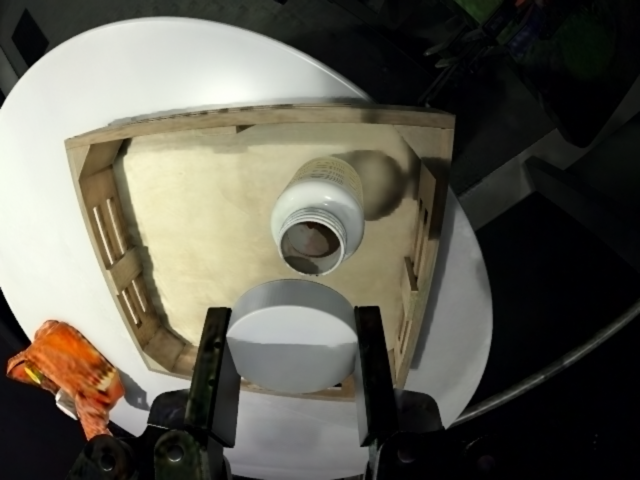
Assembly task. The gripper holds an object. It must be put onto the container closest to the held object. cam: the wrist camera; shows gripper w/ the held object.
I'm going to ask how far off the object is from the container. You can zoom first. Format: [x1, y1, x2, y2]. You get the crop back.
[130, 100, 470, 440]
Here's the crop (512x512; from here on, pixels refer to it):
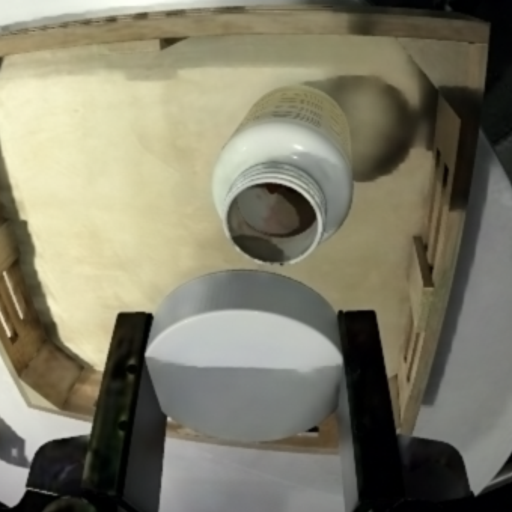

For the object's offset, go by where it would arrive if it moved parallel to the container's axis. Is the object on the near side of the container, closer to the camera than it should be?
Yes

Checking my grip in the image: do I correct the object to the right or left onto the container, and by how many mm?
Left, 1.9 mm

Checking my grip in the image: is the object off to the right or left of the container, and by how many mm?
Right, 1.9 mm

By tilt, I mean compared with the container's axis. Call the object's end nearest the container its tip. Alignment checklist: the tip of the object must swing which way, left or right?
right

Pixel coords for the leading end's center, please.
(246,346)

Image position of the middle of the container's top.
(271,224)

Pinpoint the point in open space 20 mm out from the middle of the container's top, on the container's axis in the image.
(262,256)

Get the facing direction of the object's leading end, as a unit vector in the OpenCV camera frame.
[-0.03, -0.49, 0.87]

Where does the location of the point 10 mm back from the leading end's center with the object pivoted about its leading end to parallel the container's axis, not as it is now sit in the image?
(237,382)

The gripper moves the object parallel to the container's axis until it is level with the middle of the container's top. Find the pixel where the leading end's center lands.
(285,194)

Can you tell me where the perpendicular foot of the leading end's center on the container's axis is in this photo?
(228,380)

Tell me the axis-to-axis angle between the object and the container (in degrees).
7.9 degrees
